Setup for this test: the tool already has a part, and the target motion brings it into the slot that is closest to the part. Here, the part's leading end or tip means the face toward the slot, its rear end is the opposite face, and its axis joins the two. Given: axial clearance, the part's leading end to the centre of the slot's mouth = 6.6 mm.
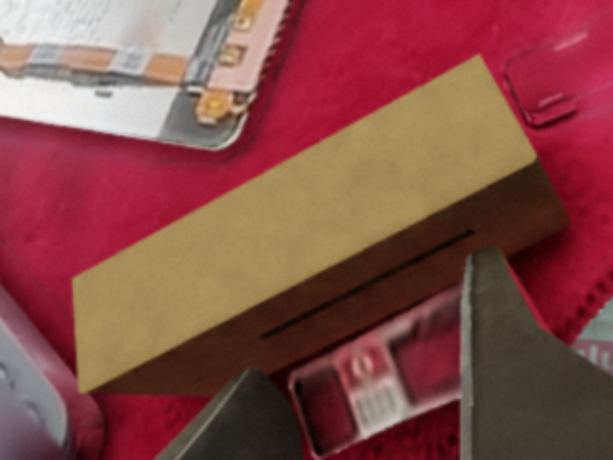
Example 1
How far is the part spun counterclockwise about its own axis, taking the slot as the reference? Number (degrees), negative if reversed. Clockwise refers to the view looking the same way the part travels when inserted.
+11
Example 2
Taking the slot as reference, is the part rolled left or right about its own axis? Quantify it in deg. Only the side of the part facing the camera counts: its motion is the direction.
11° left
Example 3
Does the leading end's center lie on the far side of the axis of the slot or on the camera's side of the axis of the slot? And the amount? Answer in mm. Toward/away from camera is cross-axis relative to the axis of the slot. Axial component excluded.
0.2 mm to the far side
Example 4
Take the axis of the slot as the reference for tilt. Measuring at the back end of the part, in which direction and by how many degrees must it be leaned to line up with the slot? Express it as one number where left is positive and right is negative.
+4°
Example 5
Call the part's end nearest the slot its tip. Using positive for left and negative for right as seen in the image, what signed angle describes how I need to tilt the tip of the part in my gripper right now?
-4°
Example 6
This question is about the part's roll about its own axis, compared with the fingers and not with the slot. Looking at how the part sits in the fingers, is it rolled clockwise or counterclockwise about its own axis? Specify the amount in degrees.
10° counterclockwise
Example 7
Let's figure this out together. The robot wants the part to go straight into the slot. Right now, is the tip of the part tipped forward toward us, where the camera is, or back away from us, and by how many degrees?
Forward toward us, 10 degrees.
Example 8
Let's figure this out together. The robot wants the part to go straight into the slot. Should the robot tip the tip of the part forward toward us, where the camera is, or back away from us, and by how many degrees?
Back away from us, 10 degrees.
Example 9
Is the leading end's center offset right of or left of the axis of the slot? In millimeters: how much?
0.4 mm right
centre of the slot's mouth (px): (363, 286)
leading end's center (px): (377, 322)
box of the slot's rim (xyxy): [253, 228, 476, 340]
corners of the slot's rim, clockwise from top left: (253, 338), (471, 228), (476, 233), (263, 340)
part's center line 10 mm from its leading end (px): (401, 382)
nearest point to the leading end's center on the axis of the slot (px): (375, 323)
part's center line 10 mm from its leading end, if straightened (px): (398, 382)
